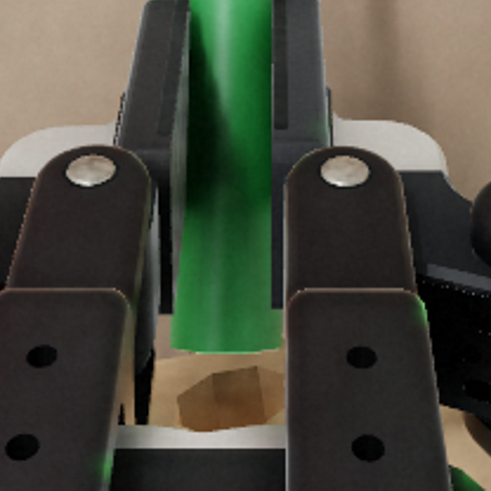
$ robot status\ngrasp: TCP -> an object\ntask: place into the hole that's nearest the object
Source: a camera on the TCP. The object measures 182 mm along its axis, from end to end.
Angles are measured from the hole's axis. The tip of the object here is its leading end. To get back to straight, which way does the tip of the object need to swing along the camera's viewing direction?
Away from the camera
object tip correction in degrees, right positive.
11
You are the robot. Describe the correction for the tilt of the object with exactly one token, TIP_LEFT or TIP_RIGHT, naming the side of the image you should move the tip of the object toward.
TIP_RIGHT
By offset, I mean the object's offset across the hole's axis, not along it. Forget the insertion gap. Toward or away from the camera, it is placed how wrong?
Too much toward the camera
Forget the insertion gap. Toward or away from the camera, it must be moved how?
Away from the camera
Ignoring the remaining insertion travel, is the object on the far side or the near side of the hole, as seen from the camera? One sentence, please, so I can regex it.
It is on the near side.
